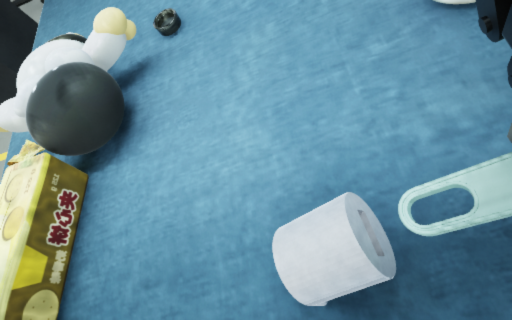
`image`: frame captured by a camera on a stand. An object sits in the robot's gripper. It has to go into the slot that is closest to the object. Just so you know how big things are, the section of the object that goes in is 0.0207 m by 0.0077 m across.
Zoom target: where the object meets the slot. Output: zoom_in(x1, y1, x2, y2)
zoom_in(300, 100, 510, 310)
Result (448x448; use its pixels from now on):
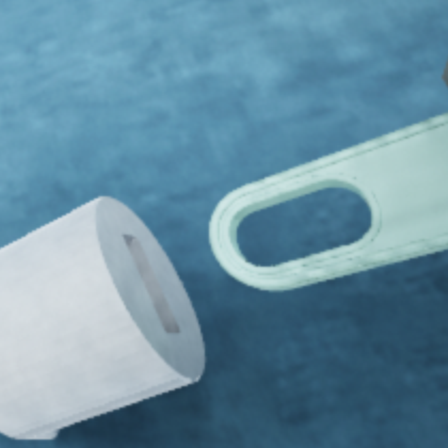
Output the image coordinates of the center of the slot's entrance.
(151, 282)
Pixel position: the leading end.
(215, 252)
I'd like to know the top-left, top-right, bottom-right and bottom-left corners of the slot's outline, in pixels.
(121, 232), (137, 237), (181, 333), (165, 333)
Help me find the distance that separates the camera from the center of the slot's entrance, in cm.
15.8 cm
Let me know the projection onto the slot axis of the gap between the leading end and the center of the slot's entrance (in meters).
0.0149
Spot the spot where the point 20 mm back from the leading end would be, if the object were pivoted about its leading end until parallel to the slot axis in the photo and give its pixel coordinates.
(315, 208)
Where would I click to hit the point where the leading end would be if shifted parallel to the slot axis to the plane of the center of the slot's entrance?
(150, 280)
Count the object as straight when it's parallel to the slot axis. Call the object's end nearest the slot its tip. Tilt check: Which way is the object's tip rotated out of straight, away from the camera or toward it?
The tip is rotated 3° toward the camera.
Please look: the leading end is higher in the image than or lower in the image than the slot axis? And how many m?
0.0004 m higher
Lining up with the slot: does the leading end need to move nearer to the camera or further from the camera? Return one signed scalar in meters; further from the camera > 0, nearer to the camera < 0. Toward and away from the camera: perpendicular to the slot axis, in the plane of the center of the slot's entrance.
0.0001
